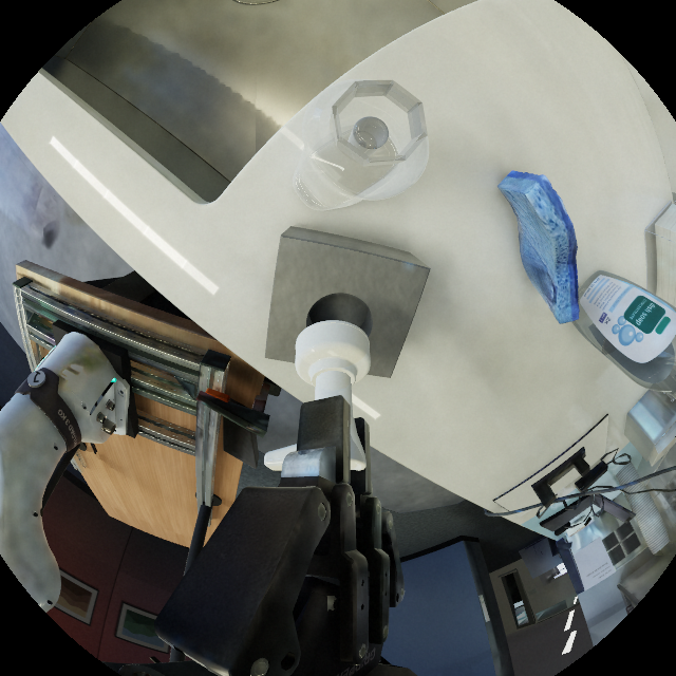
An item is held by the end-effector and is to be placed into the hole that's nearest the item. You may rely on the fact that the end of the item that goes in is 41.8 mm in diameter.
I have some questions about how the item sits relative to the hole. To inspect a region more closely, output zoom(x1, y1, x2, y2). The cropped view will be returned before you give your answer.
zoom(250, 230, 440, 420)
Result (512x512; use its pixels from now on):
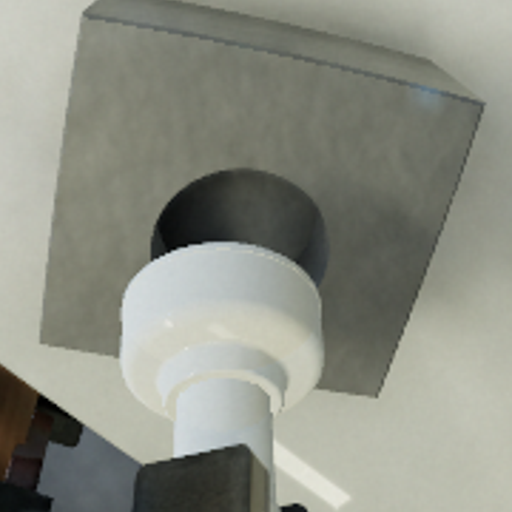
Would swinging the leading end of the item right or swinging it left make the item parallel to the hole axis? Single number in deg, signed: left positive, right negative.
1
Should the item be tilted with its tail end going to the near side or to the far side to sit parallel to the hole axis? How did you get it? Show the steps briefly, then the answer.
If it were straight, the item would be seen about 31° from end-on
It's seen about 49° from end-on
Its tail end leans 49 - 31 = 18° to the far side, so its leading end points to the near side
Answer: Near side
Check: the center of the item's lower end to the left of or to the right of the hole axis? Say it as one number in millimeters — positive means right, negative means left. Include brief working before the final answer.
Leading end at (221, 313), hole at (240, 253)
Gap along the axis ≈ 23.1 mm
Pushed straight in, it lands at (219, 263)
Its miss has a component of 21.7 px left
Scale that way ≈ 4.23 px/mm
Offset = 21.7 / 4.23 = 5.1 mm
Answer: -5.1
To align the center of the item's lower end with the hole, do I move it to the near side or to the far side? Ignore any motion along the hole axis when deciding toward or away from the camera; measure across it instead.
Near side
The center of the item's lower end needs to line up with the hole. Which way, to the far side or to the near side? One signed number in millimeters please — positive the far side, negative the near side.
-2.3
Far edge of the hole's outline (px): (245, 329)
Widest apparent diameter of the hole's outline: 179 px
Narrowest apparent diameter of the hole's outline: 159 px
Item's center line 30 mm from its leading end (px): (224, 435)
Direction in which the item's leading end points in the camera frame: [-0.03, -0.73, 0.68]
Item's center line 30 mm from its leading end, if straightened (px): (225, 401)
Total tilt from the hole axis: 18°
